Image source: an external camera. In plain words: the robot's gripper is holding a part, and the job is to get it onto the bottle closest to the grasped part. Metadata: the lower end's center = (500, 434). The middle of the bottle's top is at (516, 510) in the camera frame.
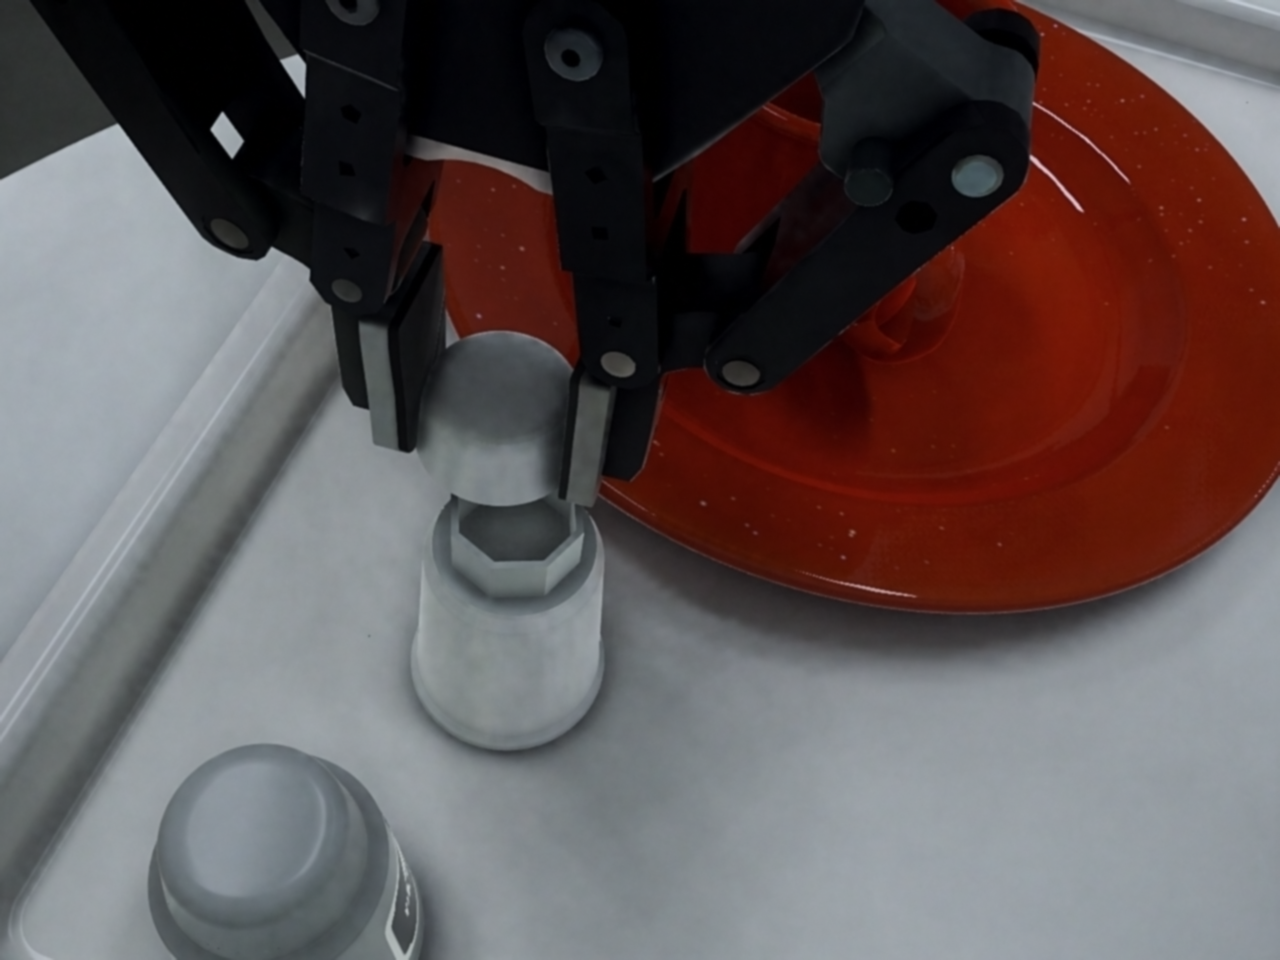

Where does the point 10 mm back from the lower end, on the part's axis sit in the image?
(501, 402)
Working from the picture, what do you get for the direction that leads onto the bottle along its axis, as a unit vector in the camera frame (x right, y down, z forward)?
[-0.12, 0.55, 0.83]
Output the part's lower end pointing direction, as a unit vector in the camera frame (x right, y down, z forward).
[-0.12, 0.56, 0.82]
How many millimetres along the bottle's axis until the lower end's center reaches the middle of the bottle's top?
4.5 mm
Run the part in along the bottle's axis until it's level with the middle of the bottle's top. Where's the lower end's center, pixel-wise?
(500, 448)
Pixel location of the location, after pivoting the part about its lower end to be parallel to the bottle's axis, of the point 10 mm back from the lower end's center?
(501, 403)
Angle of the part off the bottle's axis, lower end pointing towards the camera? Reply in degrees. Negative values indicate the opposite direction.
0
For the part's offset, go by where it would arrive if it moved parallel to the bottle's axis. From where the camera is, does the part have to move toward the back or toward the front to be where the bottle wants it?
front
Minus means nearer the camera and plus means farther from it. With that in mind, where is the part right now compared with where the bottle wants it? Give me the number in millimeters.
+14.0 mm
